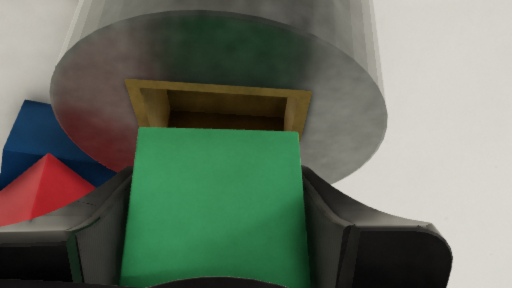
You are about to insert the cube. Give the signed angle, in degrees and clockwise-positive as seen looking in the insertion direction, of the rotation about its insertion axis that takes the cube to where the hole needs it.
-2.7°
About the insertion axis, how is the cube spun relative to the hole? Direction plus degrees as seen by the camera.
CW 2.7°
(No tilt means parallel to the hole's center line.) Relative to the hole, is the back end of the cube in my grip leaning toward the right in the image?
Yes
